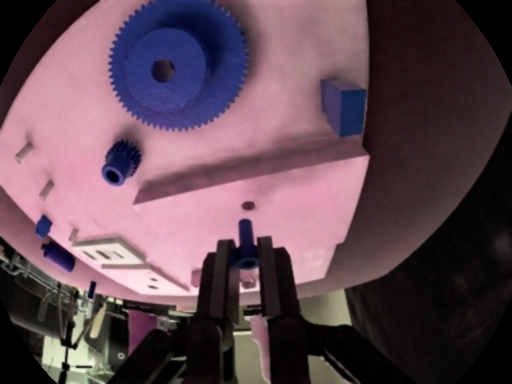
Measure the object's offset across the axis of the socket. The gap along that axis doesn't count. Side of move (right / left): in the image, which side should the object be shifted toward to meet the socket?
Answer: Right
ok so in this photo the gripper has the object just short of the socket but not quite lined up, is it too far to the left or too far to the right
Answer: too far to the left
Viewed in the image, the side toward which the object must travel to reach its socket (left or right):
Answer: Right
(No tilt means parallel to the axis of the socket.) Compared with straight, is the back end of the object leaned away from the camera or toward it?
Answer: Toward the camera
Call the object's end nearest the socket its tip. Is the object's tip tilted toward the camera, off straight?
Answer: No.
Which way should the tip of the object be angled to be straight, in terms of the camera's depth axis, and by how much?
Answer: Toward the camera, 7.2°
